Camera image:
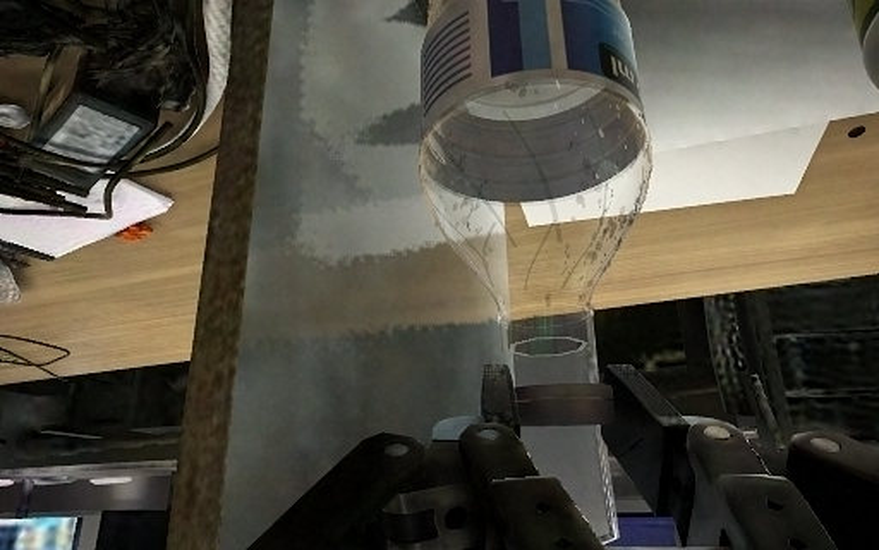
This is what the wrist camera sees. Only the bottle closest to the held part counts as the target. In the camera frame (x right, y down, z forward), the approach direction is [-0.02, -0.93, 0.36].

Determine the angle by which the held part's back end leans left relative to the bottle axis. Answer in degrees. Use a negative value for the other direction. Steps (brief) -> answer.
Leading end at (560, 387)
10 mm back along its center line: (562, 426)
If it were straight, that would be at (563, 426)
The difference has a component of 0.7 px left
At about 3.96 px/mm, that's 0.7 / 3.96 = 0.2 mm
Its back end leans asin(0.2 / 10) = 1° that way, so its leading end points right
Answer: 1
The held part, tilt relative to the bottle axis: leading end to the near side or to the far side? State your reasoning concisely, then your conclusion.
If it were straight, the held part would be seen about 80° from end-on
It's seen about 86° from end-on
Its back end leans 86 - 80 = 6° to the far side, so its leading end points to the near side
Answer: near side
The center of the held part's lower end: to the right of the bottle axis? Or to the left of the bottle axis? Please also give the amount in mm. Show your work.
Leading end at (560, 387), bottle at (547, 347)
Gap along the axis ≈ 10.0 mm
Pushed straight on, it lands at (556, 350)
Its miss has a component of 9.2 px right
Scale that way ≈ 3.83 px/mm
Offset = 9.2 / 3.83 = 2.4 mm
Answer: 2.4 mm right
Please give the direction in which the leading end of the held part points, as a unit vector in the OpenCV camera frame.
[-0.02, -0.97, 0.25]
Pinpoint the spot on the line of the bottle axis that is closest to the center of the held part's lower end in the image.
(550, 385)
